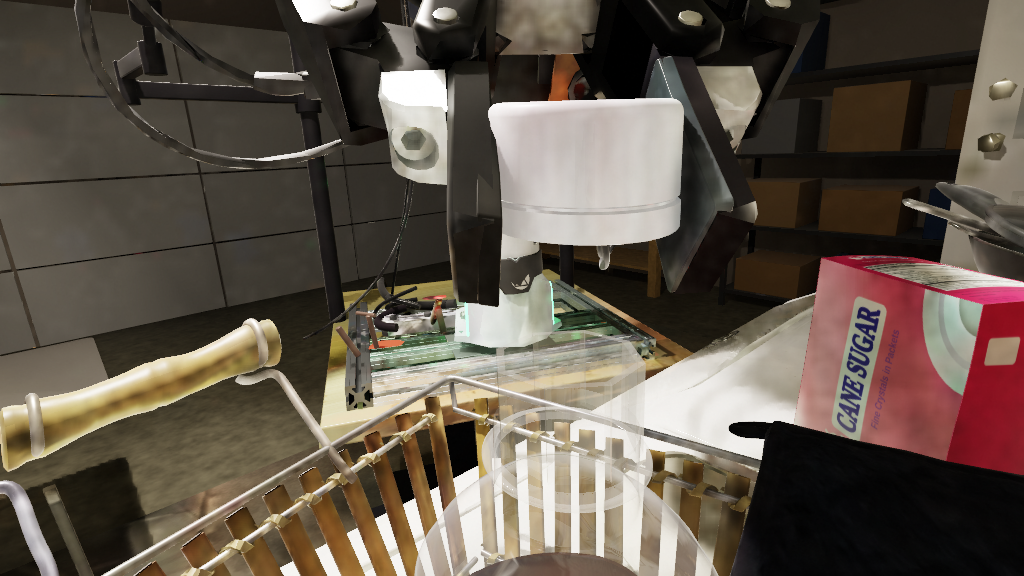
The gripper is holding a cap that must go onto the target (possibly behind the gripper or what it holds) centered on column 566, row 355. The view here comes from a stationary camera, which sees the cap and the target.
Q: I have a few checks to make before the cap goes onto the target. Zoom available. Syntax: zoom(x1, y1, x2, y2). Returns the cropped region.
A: zoom(320, 40, 740, 460)
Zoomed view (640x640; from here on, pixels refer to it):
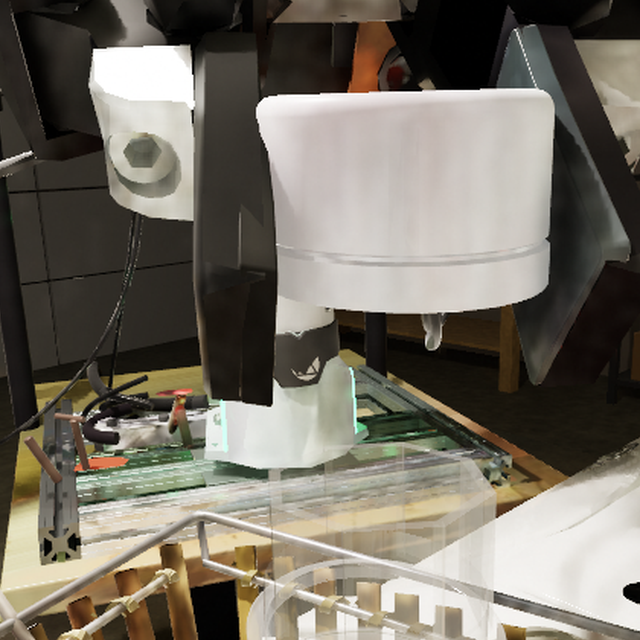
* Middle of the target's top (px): [375, 481]
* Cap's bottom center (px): [397, 278]
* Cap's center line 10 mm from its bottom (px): [399, 186]
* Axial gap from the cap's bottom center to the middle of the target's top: 22.7 mm
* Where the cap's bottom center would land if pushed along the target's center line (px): [399, 468]
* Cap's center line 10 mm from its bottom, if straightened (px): [397, 185]
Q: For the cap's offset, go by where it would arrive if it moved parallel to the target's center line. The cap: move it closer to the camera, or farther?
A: Closer
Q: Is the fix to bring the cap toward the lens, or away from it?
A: Toward the lens, 3.9 mm.
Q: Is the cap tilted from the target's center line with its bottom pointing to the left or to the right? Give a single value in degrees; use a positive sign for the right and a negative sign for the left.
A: -2
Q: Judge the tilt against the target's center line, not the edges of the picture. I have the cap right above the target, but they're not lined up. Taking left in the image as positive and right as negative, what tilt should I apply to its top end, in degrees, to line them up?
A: 2°
